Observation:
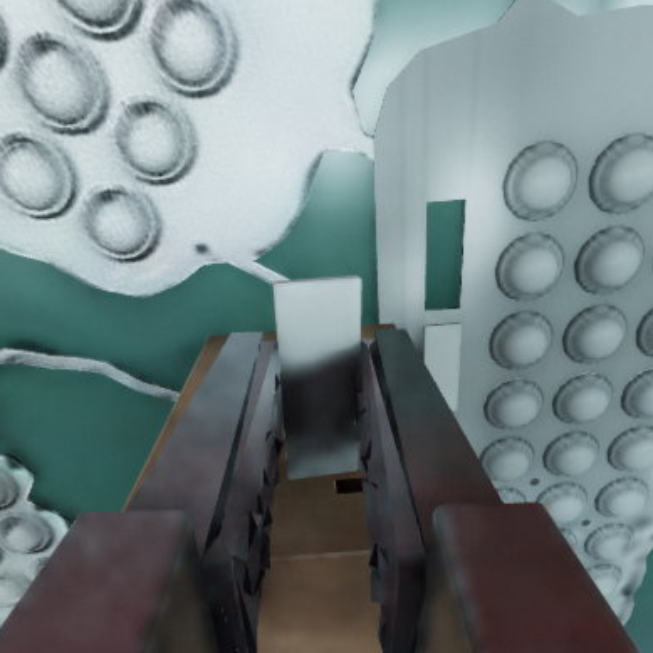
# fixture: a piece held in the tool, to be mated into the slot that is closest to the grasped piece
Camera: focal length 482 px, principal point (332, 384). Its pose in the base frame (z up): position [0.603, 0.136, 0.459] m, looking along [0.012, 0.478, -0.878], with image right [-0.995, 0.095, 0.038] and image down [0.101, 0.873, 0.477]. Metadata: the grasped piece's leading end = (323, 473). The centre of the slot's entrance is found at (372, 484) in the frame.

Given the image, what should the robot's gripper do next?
Tilt the piece's tail end 3° left, pivoting on its leading end. Twist it 9° clockwise, as seen from its tail end. Shift the piece 8.2 mm right and 3.5 mm farther from the camera. Then slide it straight in.
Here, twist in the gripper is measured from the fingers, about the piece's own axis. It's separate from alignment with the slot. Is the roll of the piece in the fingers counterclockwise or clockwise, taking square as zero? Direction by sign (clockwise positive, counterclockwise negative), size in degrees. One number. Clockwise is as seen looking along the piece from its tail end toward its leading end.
-10
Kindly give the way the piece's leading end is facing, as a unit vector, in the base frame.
[0.08, 1.00, -0.02]
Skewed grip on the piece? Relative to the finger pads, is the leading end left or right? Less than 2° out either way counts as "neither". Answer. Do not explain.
neither
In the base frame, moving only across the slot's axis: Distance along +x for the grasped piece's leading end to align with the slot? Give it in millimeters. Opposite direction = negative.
-8.2
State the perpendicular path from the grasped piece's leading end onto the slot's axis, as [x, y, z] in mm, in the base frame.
[-8.2, 0.2, -3.3]
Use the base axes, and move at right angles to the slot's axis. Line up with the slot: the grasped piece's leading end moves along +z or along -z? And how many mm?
-z, 3.3 mm
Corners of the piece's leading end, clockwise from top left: (287, 474), (356, 465), (358, 471), (288, 481)
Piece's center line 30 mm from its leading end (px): (317, 294)
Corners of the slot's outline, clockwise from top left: (333, 480), (409, 474), (413, 488), (334, 494)
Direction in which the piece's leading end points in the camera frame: [0.01, 0.87, 0.50]
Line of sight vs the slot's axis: 50°
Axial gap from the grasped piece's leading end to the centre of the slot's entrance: 5.9 mm
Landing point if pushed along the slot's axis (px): (325, 500)
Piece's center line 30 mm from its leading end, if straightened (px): (305, 293)
